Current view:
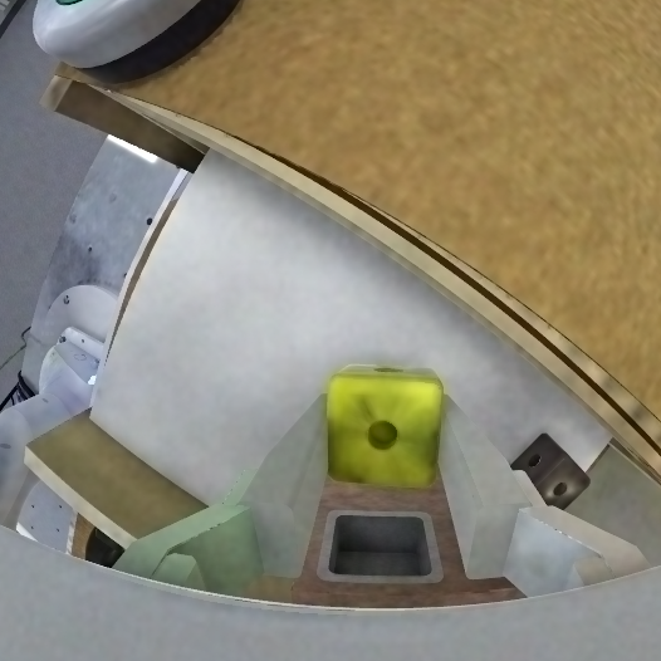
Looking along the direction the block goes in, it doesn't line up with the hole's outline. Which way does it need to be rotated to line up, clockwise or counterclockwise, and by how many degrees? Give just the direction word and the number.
counterclockwise 5
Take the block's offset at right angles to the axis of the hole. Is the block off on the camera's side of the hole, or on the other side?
the other side
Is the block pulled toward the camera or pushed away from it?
pushed
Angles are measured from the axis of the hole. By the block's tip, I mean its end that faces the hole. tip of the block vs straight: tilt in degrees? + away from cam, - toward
-6°
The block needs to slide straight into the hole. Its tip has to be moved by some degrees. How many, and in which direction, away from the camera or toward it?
6 degrees, away from the camera.
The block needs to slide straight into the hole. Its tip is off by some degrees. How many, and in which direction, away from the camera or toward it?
6 degrees, toward the camera.
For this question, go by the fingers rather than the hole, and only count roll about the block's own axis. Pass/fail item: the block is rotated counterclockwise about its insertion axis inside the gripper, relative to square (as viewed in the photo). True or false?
False
